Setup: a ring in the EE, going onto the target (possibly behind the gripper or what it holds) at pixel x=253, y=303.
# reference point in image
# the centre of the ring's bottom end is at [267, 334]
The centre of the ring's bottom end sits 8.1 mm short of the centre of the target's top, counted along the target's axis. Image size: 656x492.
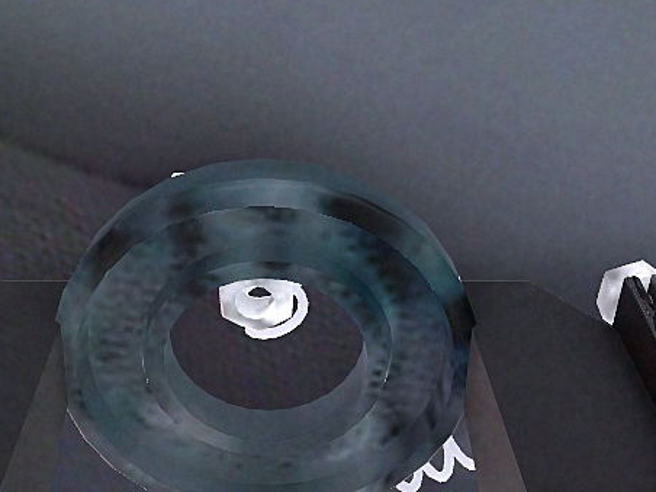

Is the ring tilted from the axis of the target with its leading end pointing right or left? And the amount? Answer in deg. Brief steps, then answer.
Leading end at [267, 334]
10 mm back along its center line: [264, 395]
If it were straight, that would be at [258, 395]
The difference has a component of 6.0 px right
At about 9.29 px/mm, that's 6.0 / 9.29 = 0.6 mm
Its back end leans asin(0.6 / 10) = 3° that way, so its leading end points left
=> left, 3 degrees

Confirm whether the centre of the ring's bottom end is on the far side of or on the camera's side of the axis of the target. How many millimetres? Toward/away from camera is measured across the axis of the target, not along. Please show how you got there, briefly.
Leading end at [267, 334], target at [253, 303]
Gap along the axis ≈ 8.1 mm
Pushed straight on, it lands at [273, 292]
Its miss has a component of 13.8 px towards the camera
Scale that way ≈ 6.47 px/mm
Offset = 13.8 / 6.47 = 2.1 mm
=> camera's side, 2.1 mm

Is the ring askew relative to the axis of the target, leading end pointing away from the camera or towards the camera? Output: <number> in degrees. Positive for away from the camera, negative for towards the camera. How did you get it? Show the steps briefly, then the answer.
If it were straight, the ring would be seen about 39° from end-on
It's seen about 39° from end-on
Its back end leans 39 - 39 = 0°
=> 0
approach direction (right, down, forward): [0.07, -0.39, 0.92]
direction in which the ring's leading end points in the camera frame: [0.00, -0.39, 0.92]
